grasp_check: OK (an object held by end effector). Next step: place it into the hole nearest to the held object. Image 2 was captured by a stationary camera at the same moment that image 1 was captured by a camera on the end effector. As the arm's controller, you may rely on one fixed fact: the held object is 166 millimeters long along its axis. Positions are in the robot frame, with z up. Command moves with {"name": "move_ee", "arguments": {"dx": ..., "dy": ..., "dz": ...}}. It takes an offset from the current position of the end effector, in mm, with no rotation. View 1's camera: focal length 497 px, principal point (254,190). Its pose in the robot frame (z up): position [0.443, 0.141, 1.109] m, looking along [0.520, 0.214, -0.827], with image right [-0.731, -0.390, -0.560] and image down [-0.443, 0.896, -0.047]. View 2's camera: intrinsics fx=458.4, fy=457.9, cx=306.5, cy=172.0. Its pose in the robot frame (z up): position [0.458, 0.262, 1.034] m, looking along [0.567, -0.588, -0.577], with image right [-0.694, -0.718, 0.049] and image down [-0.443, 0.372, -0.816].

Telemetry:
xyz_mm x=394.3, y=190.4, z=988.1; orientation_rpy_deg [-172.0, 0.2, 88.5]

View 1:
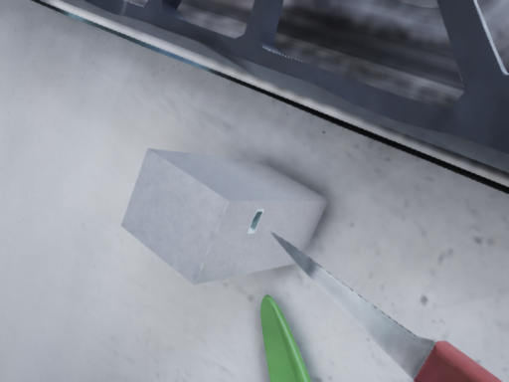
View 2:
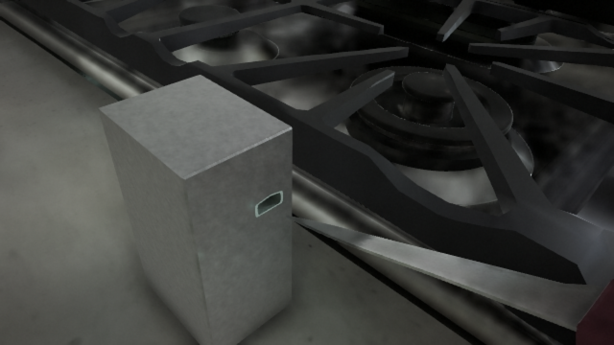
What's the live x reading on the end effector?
394.3 mm

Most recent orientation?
[-172.0, 0.2, 88.5]
